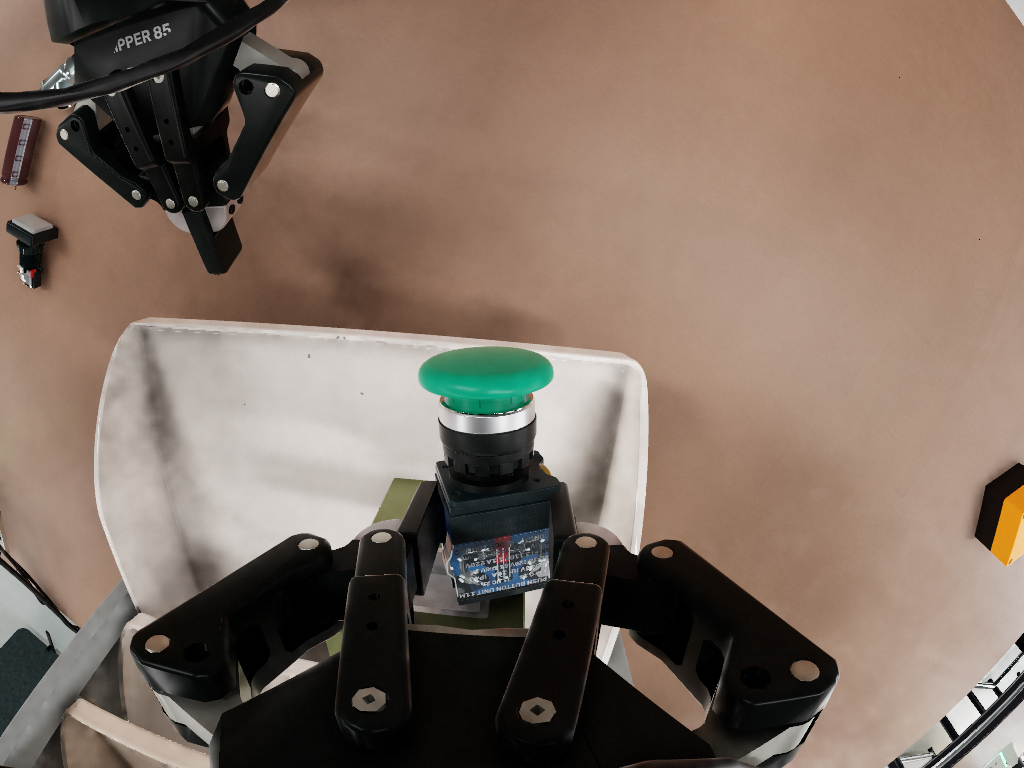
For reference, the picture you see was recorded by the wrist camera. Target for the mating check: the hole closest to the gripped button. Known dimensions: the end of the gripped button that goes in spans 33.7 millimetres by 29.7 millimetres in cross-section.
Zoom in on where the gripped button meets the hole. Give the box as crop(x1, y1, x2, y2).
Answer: crop(330, 290, 730, 690)
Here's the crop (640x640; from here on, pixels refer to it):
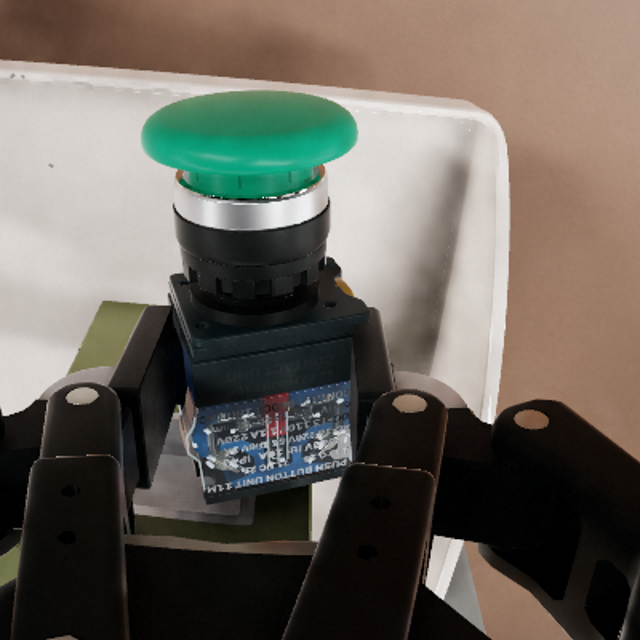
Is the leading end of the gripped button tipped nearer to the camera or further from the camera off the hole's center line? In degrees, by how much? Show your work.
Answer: Leading end at (262, 450)
50 mm back along its center line: (253, 250)
If it were straight, that would be at (276, 253)
The difference has a component of 2.9 px further from the camera
At about 2.3 px/mm, that's 2.9 / 2.3 = 1.3 mm
Its tail end leans asin(1.3 / 50) = 1° that way, so its leading end points nearer to the camera
Answer: 1 degree nearer
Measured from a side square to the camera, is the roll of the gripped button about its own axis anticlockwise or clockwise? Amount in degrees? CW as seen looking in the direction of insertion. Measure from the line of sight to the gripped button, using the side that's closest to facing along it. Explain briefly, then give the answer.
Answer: Across its leading end, its midline runs from (192, 462) to (329, 436)
Square to the camera, that would run from (191, 452) to (333, 446)
So it's rolled about 14° anticlockwise
Answer: 14 degrees anticlockwise
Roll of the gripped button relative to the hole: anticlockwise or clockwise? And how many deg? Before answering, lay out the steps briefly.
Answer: Across its leading end, its midline runs from (192, 462) to (329, 436)
Matched to the hole, that would run from (191, 448) to (334, 450)
So it's rolled about 19° anticlockwise
Answer: 19 degrees anticlockwise
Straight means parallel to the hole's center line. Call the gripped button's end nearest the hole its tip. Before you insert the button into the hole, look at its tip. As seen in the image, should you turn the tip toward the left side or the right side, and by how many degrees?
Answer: The left side, 5 degrees
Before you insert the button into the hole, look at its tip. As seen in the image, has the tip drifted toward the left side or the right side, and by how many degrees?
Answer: The right side, 5 degrees
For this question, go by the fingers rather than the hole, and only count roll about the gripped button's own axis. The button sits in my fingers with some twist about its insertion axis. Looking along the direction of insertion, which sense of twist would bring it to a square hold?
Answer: Clockwise
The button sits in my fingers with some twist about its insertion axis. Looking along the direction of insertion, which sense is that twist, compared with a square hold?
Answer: Counterclockwise
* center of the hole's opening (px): (167, 460)
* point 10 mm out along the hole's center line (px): (167, 427)
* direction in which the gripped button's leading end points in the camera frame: [0.02, 0.95, 0.30]
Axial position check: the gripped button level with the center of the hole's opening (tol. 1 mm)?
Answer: no
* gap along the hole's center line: 5.4 mm
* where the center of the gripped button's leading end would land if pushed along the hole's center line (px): (261, 467)
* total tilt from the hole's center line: 5 degrees
